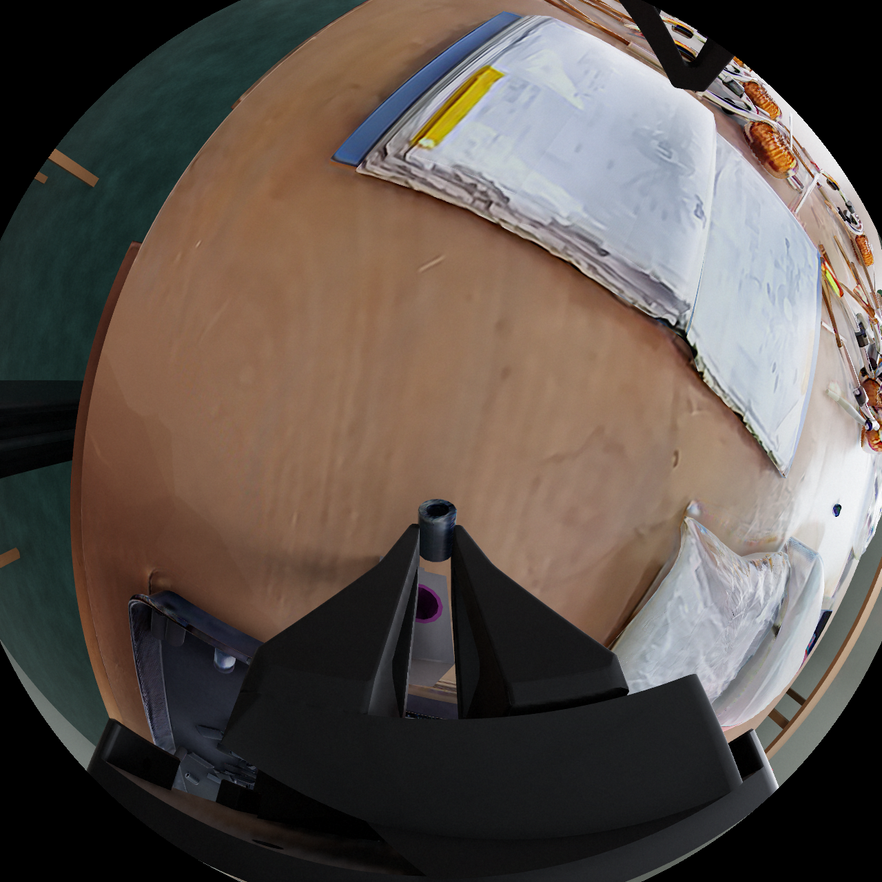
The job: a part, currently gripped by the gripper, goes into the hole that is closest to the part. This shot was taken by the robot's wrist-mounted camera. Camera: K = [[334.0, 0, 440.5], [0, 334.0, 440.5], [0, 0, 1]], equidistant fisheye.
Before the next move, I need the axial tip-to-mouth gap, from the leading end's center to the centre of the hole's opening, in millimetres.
23 mm

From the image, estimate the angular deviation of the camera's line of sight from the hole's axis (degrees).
41.6°

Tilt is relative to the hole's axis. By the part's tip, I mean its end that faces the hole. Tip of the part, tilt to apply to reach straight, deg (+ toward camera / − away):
7.0°

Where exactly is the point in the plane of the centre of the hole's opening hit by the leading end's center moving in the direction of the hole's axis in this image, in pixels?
x=415, y=589

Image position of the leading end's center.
x=435, y=550

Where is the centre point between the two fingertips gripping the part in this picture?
x=436, y=538

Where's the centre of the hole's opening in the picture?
x=418, y=602

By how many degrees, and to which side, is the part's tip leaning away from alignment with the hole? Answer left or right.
17.7 degrees, right

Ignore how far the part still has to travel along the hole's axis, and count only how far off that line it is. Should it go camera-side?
Yes.

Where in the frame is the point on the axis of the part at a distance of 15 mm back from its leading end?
x=437, y=517
